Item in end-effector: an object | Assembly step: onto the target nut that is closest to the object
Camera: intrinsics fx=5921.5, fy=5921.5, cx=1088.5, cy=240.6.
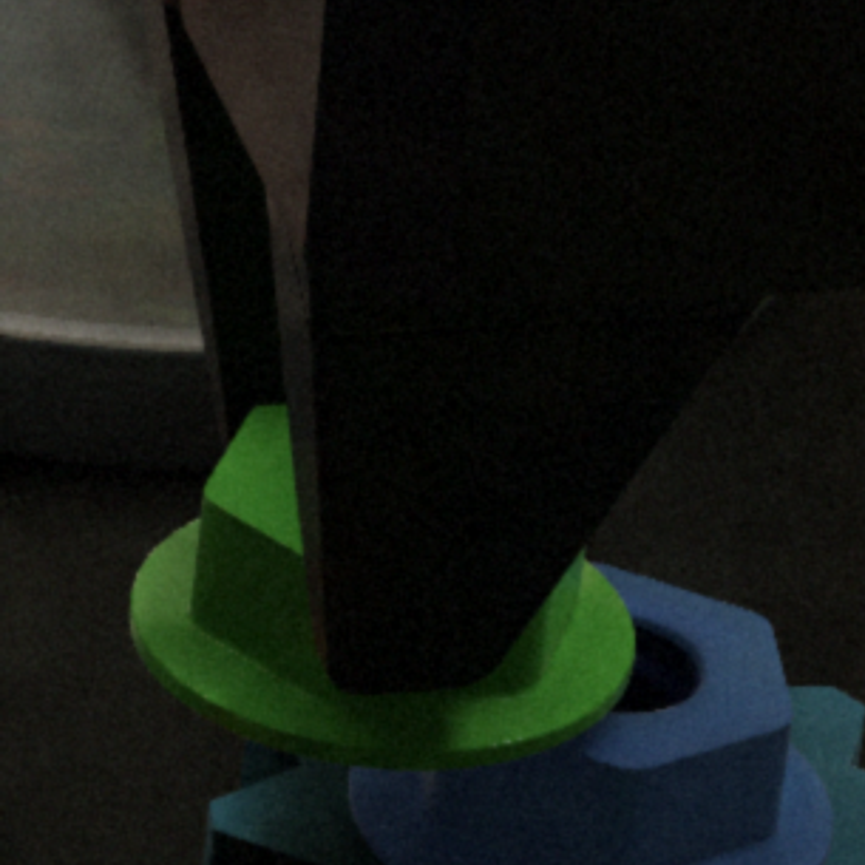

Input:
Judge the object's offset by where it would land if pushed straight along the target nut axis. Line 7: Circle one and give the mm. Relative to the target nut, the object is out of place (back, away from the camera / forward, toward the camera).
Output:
Forward, toward the camera, 5.2 mm

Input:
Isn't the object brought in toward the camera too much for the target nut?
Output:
Yes

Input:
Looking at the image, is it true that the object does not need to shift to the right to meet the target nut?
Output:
No

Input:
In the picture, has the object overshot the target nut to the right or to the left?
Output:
It has overshot to the left.
